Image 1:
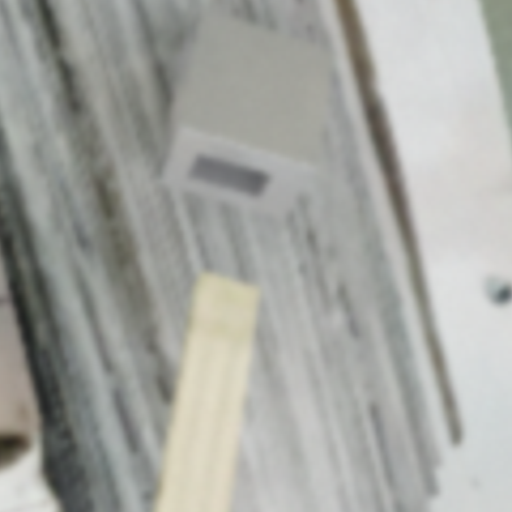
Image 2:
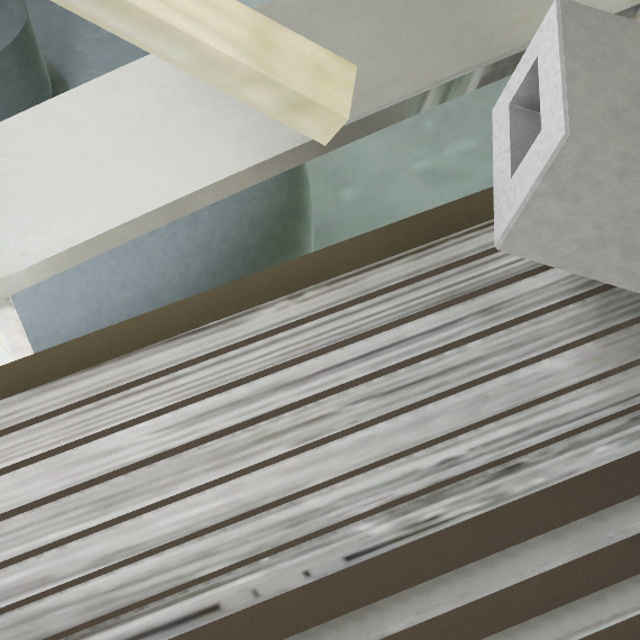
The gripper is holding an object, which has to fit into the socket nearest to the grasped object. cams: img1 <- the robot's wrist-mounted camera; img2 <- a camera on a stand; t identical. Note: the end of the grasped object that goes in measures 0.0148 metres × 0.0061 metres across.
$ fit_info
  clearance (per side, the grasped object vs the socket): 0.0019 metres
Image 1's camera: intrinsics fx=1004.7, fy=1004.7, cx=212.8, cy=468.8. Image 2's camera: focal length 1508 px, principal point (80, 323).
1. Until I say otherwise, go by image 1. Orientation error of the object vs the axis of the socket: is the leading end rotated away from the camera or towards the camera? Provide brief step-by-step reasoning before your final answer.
If it were straight, the object would be seen about 61° from end-on
It's seen about 49° from end-on
Its back end leans 61 - 49 = 12° towards the camera, so its leading end points away from the camera
So: away
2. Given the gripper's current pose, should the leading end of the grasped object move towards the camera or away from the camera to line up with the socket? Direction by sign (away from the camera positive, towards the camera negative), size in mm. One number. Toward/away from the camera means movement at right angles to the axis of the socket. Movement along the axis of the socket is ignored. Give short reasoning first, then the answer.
Image 1: leading end at (226, 286), socket at (229, 175)
Image 2: leading end at (342, 106), socket at (524, 116)
Let g be the gap along the axis, d the offset away from image 1's camera, and s the offset to the right in image 1
s ≈ 3.7 mm
In image 1 it looks 24.8 mm out along the axis: 0.82 g + 0.58 d - 0.01 s = 24.8
In image 2 it looks 6.4 mm across the axis (down is positive): 0.92 d + 0.4 s = 6.4
Solving: g = 26.5 mm, d = 5.3 mm
So: -5.3
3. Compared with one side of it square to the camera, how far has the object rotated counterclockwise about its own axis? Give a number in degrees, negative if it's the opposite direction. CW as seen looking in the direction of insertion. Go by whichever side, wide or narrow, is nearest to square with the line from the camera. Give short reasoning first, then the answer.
Across its leading end, its midline runs from (196, 278) to (256, 295)
Square to the camera, that would run from (195, 281) to (257, 292)
So it's rolled about 9° clockwise
So: -9
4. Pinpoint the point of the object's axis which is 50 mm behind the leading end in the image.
(196, 466)
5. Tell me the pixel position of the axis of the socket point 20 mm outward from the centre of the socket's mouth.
(216, 248)
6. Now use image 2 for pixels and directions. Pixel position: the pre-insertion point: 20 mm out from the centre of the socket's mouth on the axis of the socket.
(397, 77)
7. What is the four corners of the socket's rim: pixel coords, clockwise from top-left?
(537, 54), (541, 130), (511, 180), (508, 104)
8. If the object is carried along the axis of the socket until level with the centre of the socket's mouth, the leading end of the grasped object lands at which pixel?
(511, 158)
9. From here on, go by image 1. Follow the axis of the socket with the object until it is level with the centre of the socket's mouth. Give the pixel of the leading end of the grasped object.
(242, 191)
